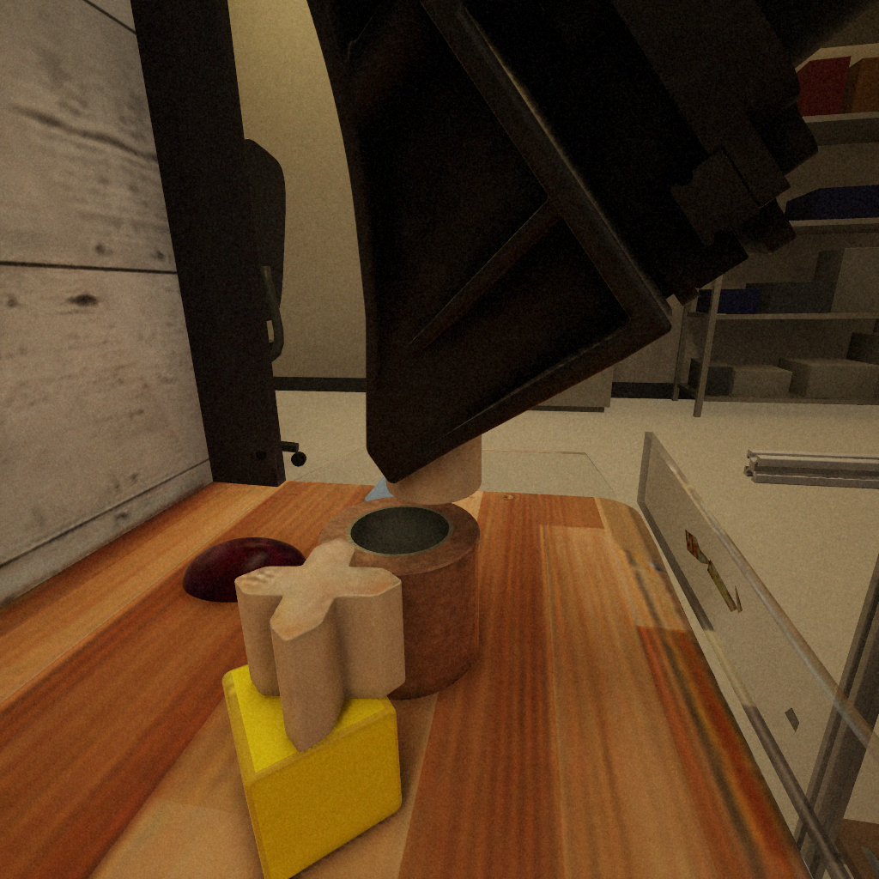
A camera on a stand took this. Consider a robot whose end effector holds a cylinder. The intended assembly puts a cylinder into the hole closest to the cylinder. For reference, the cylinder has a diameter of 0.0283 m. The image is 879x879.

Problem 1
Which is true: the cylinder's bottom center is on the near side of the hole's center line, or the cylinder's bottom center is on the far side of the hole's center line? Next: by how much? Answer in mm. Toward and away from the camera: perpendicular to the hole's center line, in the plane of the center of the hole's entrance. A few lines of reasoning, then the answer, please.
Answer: Bottom at (434, 482), hole at (400, 528)
Gap along the axis ≈ 14.1 mm
Pushed straight in, it lands at (434, 524)
Its miss has a component of 1.9 px to the far side
Scale that way ≈ 1.56 px/mm
Offset = 1.9 / 1.56 = 1.2 mm
Answer: far side, 1.2 mm
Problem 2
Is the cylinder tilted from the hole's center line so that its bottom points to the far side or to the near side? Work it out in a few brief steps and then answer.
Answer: Bottom at (434, 482)
10 mm back along its center line: (432, 451)
If it were straight, that would be at (433, 450)
The difference has a component of 0.8 px to the near side
At about 1.11 px/mm, that's 0.8 / 1.11 = 0.7 mm
Its rear end leans asin(0.7 / 10) = 4° that way, so its bottom points to the far side
Answer: far side
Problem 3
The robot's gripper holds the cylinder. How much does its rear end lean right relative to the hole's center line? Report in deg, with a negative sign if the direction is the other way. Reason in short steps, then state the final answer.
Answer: Bottom at (434, 482)
10 mm back along its center line: (432, 451)
If it were straight, that would be at (433, 450)
The difference has a component of 0.8 px left
At about 3.44 px/mm, that's 0.8 / 3.44 = 0.2 mm
Its rear end leans asin(0.2 / 10) = 1° that way, so its bottom points right
Answer: -1
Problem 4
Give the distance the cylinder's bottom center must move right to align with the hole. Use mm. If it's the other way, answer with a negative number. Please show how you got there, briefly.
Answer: Bottom at (434, 482), hole at (400, 528)
Gap along the axis ≈ 14.1 mm
Pushed straight in, it lands at (434, 524)
Its miss has a component of 34.7 px right
Scale that way ≈ 3.28 px/mm
Offset = 34.7 / 3.28 = 10.6 mm
Answer: -10.6
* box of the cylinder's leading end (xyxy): [386, 462, 481, 505]
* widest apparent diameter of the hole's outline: 99 px
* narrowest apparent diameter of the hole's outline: 47 px
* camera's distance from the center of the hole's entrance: 14.4 cm
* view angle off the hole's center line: 62°
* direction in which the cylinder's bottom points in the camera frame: [0.03, 0.93, 0.36]
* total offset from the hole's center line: 10.7 mm
